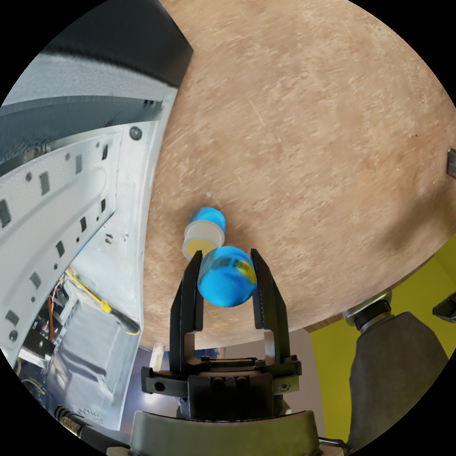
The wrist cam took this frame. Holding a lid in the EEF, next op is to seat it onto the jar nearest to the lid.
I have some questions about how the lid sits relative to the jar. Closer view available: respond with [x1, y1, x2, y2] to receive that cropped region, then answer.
[130, 190, 290, 350]
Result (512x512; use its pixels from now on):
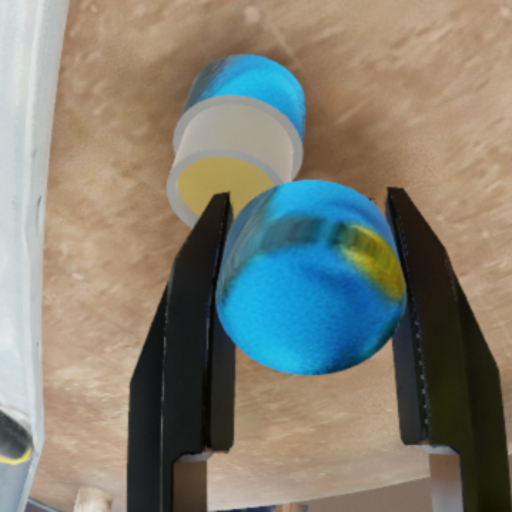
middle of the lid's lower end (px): (310, 253)
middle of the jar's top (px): (226, 198)
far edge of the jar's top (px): (224, 240)
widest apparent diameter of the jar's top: 123 px
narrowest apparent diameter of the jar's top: 89 px
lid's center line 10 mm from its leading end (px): (310, 282)
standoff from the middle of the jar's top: 14 mm
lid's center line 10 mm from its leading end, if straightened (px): (308, 292)
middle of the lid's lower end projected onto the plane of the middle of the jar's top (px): (312, 204)

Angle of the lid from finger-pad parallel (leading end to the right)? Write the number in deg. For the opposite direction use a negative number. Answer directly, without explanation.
0

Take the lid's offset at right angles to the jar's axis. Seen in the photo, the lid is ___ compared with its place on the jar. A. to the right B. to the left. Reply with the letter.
A

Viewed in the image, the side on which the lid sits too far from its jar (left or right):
Right

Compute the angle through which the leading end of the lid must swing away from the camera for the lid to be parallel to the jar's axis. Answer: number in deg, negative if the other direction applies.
-15

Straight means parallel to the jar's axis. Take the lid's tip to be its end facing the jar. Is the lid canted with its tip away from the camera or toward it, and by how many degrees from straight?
Tip away from the camera, 15°
